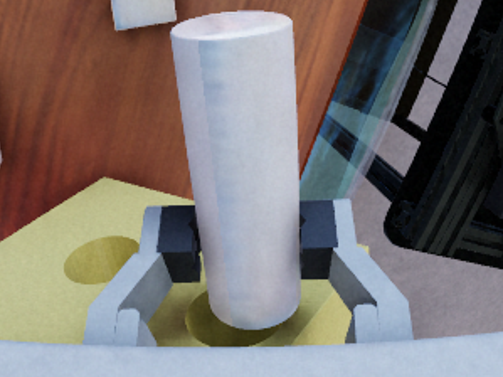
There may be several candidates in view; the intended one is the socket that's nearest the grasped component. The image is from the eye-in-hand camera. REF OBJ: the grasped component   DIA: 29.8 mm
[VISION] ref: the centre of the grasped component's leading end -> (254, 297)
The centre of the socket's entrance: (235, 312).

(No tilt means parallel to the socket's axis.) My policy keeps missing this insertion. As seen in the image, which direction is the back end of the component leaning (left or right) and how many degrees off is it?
Right, 1.8 degrees
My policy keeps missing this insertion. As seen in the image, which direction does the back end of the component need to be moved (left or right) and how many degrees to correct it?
Left, 1.8 degrees
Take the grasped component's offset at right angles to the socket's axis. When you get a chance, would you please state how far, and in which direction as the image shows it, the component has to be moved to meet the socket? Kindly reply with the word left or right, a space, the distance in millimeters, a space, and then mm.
left 7.1 mm
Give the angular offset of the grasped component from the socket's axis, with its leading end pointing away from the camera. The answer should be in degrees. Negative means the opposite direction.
+2.4
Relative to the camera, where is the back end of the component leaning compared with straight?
Toward the camera
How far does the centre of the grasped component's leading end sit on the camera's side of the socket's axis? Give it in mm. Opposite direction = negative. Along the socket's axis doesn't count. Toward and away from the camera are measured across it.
+1.0
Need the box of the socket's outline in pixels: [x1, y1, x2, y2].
[186, 281, 286, 349]
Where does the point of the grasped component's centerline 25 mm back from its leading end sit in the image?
(249, 236)
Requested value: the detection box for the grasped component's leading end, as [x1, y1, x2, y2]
[209, 268, 300, 330]
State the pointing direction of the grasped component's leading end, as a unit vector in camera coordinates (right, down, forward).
[0.10, 0.85, 0.52]
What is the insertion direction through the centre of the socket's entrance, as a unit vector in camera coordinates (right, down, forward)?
[0.13, 0.86, 0.49]
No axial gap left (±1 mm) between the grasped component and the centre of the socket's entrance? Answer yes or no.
No
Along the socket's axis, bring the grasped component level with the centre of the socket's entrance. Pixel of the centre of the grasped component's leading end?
(256, 311)
